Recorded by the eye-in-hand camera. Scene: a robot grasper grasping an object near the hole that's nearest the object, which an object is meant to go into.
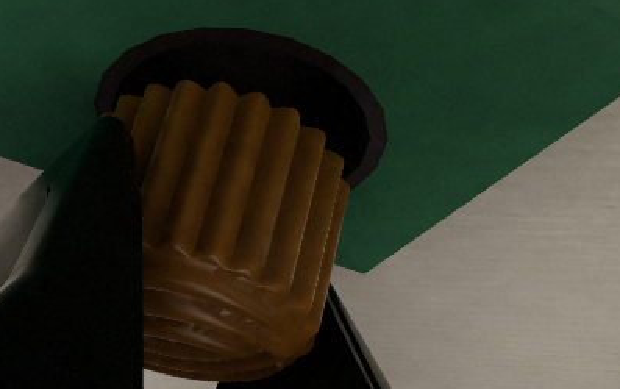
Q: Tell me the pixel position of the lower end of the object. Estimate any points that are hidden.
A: [219, 174]
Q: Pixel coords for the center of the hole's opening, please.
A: [239, 135]
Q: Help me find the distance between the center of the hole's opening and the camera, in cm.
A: 7.4 cm
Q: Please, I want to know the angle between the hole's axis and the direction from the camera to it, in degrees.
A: 50 degrees
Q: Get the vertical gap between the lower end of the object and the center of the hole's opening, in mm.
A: 5.9 mm
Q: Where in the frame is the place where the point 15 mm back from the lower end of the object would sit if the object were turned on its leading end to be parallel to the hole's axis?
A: [198, 291]
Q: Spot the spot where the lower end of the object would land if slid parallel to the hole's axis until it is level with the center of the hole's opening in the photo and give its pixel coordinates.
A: [226, 136]
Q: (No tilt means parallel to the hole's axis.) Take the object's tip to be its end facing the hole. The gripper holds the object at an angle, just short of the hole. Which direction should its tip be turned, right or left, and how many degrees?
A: Left, 5 degrees
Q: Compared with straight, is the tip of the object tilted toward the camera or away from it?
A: The tip is tilted 6° away from the camera.
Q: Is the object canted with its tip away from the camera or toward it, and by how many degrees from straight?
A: Tip away from the camera, 6°
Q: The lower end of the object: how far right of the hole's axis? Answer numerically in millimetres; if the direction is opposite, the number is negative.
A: -1.5
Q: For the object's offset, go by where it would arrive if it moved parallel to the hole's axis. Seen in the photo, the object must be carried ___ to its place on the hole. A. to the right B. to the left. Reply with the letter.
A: A
